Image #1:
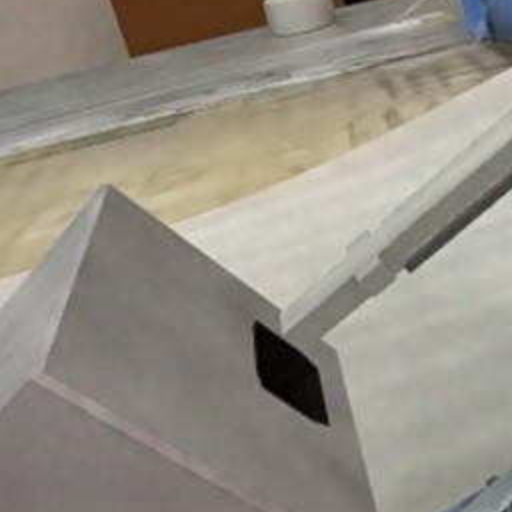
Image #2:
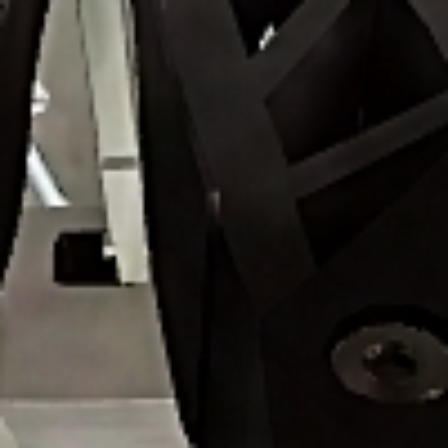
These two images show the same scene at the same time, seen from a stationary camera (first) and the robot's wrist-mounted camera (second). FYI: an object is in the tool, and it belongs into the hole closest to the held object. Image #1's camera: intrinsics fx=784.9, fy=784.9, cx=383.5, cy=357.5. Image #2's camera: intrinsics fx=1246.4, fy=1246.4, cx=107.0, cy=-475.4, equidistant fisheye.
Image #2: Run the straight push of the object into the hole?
No. Swing the object's back end 6° closer to the camera, pivoting on its leading end. Roll it 2° clockwise, as seen from its back end. Move the object 4.6 mm left and 6.0 mm farther from the camera. Then guide it straight in.
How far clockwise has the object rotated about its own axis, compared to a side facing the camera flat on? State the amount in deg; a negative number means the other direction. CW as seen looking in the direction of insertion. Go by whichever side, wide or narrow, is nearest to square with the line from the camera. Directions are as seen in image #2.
4
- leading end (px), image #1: (291, 333)
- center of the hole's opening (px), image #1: (289, 372)
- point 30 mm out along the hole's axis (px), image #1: (505, 153)
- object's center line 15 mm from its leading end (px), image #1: (417, 225)
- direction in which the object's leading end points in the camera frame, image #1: [-0.76, 0.62, 0.22]
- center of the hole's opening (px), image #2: (98, 257)
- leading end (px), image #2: (133, 274)
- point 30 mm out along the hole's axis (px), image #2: (79, 169)
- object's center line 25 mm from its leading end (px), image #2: (122, 184)
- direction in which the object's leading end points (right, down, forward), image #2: [0.07, 0.89, 0.46]
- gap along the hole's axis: 5.6 mm
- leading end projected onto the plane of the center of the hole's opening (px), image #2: (136, 288)
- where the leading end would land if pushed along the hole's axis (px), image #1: (251, 374)
